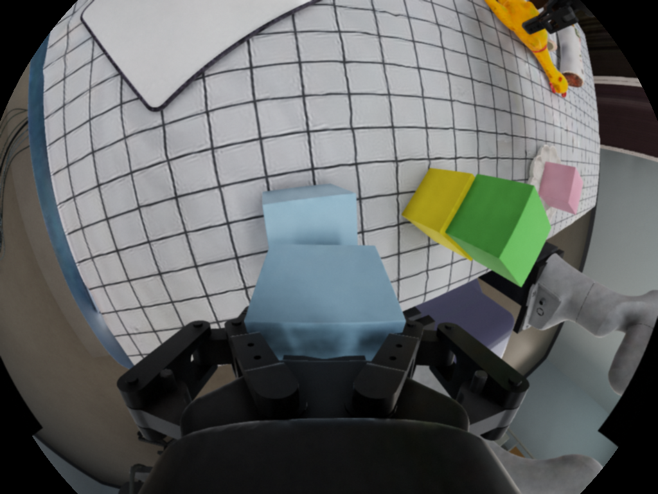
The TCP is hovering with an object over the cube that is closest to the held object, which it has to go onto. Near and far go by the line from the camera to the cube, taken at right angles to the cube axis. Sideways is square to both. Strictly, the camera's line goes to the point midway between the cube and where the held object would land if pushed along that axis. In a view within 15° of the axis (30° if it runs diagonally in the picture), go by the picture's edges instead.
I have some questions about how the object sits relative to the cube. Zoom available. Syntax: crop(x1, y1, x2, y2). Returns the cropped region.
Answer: crop(180, 110, 480, 410)
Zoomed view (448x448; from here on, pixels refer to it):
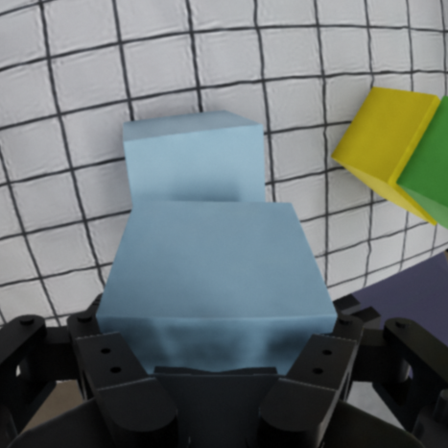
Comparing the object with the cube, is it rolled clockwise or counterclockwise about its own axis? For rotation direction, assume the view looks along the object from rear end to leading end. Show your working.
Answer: Across its leading end, its midline runs from (141, 263) to (282, 264)
Matched to the cube, that would run from (141, 268) to (283, 259)
So it's rolled about 5° clockwise
Answer: clockwise
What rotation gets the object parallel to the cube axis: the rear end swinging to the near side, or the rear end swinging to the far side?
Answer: near side
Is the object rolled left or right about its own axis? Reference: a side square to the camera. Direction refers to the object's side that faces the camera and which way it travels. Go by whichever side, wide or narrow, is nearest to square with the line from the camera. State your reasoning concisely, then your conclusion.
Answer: Across its leading end, its midline runs from (141, 263) to (282, 264)
Square to the camera, that would run from (141, 265) to (282, 262)
So it's rolled about 2° right
Answer: right
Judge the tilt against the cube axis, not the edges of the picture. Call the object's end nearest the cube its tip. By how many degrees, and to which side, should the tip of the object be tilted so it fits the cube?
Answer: 15° to the left
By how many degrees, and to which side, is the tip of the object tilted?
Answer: 15° to the right
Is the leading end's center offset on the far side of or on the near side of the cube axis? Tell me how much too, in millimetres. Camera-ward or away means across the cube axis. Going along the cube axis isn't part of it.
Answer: 22.8 mm to the far side
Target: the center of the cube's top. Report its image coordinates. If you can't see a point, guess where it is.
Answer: (201, 199)
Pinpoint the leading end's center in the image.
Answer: (212, 265)
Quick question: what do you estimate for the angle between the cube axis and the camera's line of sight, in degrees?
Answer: 23
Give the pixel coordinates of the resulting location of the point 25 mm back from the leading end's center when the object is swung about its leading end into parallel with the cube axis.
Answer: (226, 293)
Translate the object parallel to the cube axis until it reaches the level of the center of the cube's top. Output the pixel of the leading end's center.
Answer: (201, 243)
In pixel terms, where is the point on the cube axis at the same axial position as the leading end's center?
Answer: (212, 216)
